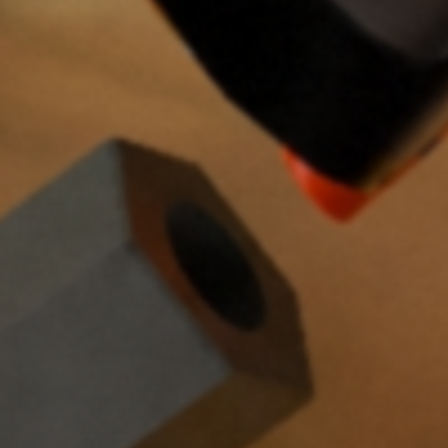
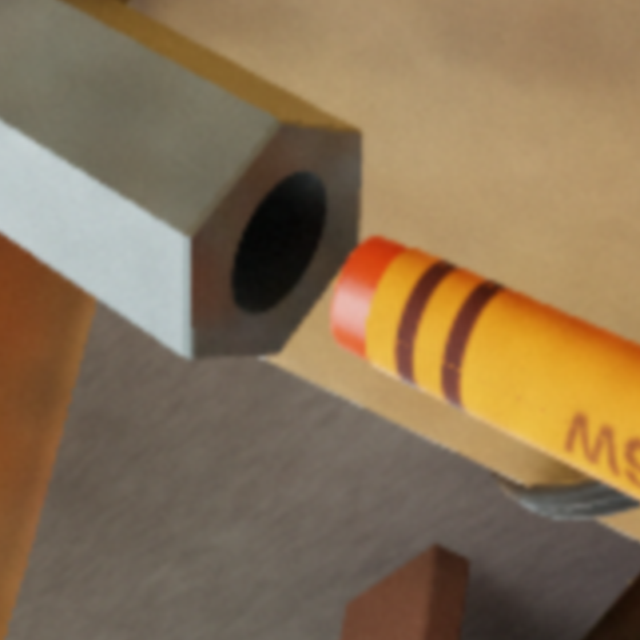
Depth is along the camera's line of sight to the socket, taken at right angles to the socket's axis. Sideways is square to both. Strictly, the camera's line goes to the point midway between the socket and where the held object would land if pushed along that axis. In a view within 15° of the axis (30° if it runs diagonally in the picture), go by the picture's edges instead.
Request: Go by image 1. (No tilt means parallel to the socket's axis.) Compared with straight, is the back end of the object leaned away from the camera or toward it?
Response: Away from the camera

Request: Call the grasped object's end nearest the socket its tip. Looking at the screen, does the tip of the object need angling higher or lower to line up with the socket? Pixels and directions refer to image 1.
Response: Higher

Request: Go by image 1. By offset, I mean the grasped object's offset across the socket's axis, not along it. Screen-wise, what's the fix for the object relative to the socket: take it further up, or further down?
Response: Take it further down on the screen.

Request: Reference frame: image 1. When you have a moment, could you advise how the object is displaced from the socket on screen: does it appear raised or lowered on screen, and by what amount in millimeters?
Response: Raised, 1 mm

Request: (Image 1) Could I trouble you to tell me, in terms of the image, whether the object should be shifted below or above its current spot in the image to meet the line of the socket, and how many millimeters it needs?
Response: Below, 1 mm
